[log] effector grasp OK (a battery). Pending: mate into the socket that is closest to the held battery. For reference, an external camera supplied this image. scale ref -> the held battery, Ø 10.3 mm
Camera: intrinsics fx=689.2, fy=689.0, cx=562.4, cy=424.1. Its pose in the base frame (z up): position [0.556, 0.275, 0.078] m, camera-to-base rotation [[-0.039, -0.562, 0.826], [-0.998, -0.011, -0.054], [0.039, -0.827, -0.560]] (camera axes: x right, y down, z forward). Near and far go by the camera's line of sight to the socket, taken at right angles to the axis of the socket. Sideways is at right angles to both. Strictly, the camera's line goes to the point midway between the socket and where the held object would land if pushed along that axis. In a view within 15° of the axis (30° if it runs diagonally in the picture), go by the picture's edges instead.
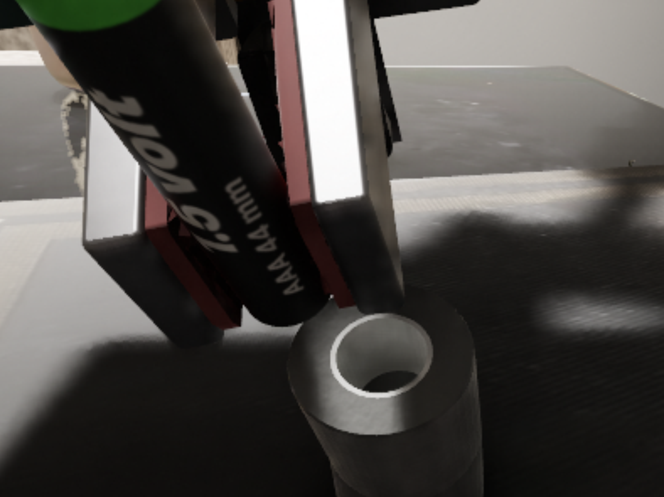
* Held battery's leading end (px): (290, 291)
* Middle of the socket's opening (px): (381, 354)
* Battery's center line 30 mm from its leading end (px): (156, 73)
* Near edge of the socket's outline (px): (396, 390)
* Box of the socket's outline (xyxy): [335, 317, 427, 393]
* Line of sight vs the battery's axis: 39 deg
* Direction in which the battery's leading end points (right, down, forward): [-0.02, 0.39, 0.92]
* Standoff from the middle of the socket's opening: 14.3 mm
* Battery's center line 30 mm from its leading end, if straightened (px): (182, 51)
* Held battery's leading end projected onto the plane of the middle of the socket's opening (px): (320, 358)

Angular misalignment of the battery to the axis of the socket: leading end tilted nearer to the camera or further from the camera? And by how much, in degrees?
Further, 4 deg

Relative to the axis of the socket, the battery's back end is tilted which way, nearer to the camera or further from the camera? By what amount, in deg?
Nearer, 4 deg

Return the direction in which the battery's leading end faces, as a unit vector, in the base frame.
[0.55, -0.04, -0.84]

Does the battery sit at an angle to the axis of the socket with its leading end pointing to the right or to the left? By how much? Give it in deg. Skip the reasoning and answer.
Right, 4 deg

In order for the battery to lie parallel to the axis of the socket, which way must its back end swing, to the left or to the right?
Right

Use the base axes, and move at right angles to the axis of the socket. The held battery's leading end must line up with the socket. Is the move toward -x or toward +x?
+x

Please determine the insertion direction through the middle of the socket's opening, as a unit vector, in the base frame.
[0.47, 0.01, -0.88]

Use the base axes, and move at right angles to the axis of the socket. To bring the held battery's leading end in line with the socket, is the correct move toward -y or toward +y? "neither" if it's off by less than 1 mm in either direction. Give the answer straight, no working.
-y

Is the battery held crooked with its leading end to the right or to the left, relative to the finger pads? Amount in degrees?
0 deg
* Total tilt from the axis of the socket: 6 deg
